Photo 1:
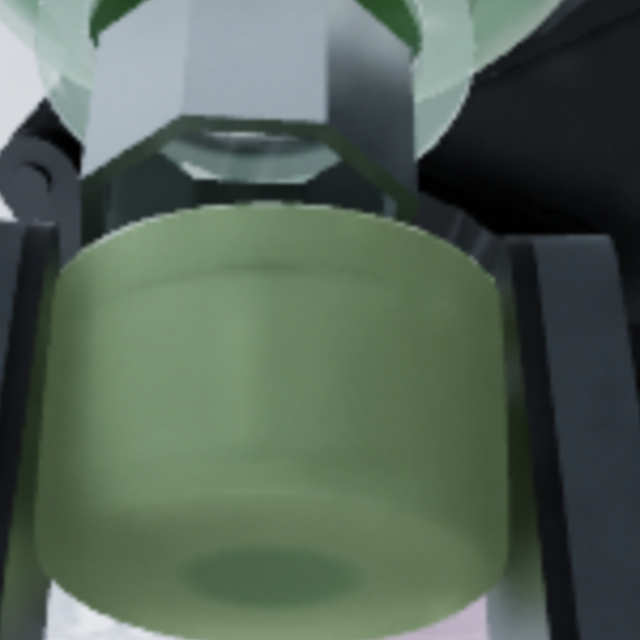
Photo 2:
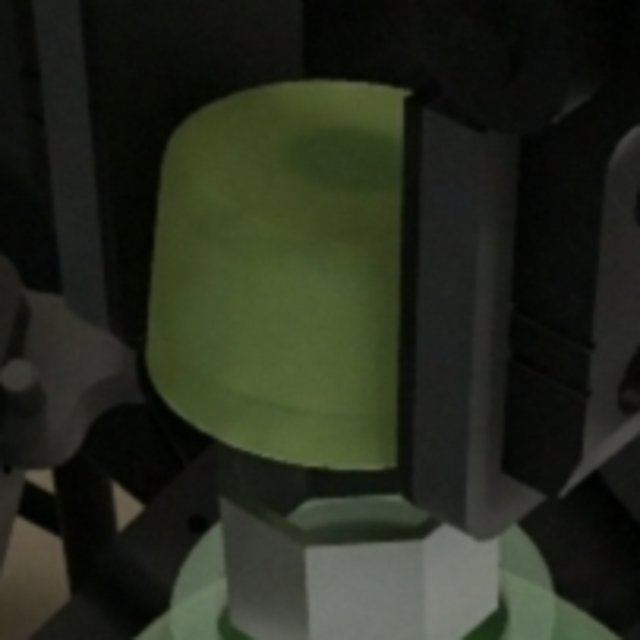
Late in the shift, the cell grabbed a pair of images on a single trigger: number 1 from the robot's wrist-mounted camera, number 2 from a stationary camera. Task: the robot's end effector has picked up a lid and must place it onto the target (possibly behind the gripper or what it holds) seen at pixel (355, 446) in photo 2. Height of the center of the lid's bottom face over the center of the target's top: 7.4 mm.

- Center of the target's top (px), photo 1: [246, 236]
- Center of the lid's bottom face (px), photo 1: [276, 321]
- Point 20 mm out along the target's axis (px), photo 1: [235, 476]
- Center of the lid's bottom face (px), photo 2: [331, 364]
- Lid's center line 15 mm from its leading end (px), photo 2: [349, 195]
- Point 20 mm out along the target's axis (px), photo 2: [347, 249]
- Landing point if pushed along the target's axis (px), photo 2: [334, 435]
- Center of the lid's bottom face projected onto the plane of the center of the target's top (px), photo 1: [279, 237]
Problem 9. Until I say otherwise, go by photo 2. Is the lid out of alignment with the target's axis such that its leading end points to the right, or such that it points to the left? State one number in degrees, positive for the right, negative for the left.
-7
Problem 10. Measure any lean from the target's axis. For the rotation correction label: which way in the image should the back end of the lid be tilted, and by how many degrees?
Left, 7°
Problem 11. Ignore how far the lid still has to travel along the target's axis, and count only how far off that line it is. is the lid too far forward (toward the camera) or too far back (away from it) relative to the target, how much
too far back, 1.5 mm
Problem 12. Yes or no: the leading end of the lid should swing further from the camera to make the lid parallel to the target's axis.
Yes
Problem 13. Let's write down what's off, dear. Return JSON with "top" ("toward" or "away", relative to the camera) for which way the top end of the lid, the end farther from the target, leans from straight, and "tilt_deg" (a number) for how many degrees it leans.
{"top": "away", "tilt_deg": 9}
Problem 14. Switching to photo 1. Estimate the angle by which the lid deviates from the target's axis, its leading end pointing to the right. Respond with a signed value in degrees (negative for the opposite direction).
0
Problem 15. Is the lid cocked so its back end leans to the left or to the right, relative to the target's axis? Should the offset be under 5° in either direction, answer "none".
none
